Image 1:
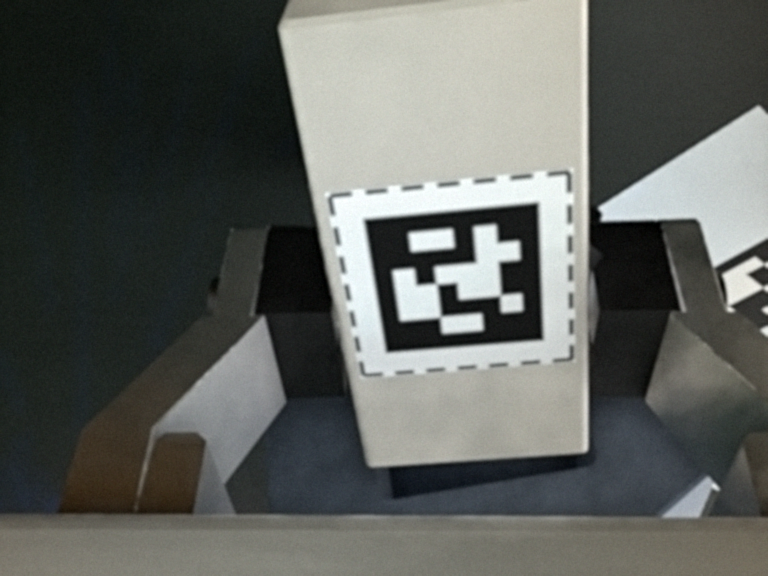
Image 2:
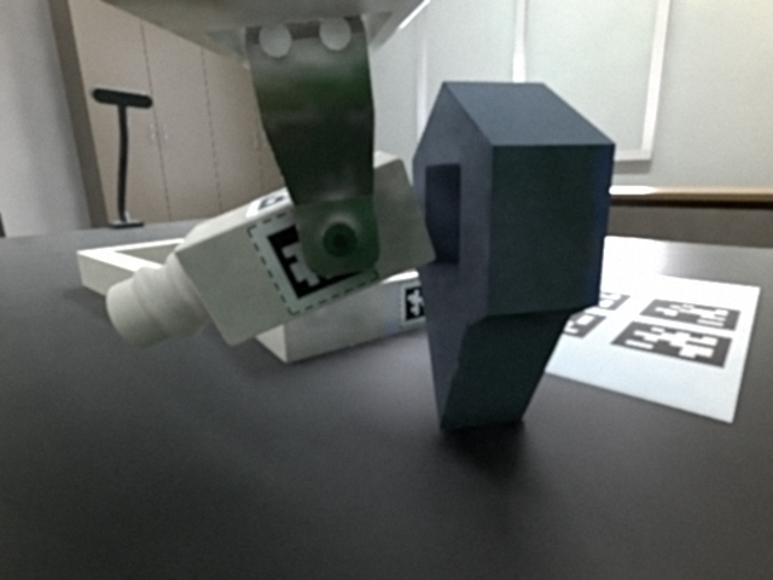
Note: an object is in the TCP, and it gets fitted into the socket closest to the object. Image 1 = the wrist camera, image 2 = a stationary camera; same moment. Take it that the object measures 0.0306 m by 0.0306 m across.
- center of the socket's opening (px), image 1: [470, 386]
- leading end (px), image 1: [471, 389]
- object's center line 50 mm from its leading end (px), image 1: [439, 70]
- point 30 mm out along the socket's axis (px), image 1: [457, 281]
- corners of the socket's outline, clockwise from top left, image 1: [357, 318], [549, 284], [600, 464], [380, 501]
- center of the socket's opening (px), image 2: [440, 221]
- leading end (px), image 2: [406, 201]
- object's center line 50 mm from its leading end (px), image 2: [251, 266]
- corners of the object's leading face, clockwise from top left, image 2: [380, 150], [402, 156], [437, 259], [410, 235]
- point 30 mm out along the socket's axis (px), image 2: [343, 225]
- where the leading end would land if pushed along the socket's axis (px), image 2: [440, 200]
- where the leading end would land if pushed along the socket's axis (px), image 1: [474, 420]
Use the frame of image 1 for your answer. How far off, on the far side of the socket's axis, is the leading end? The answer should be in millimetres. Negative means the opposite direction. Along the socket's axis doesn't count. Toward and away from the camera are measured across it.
-6.3
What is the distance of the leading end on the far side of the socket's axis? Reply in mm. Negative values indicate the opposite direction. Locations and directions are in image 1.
-6.3
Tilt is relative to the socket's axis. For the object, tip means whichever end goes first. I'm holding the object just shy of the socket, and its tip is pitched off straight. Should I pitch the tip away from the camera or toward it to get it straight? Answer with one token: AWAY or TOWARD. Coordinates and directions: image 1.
AWAY
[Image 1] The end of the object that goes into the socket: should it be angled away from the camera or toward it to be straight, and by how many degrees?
Away from the camera, 20.3°
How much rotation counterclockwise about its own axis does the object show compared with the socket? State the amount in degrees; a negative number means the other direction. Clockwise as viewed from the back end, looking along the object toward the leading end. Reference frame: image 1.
-6.2
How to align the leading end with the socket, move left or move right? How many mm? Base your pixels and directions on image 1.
left, 0.1 mm
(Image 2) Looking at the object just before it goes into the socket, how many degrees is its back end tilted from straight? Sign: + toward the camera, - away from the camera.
-4.1°
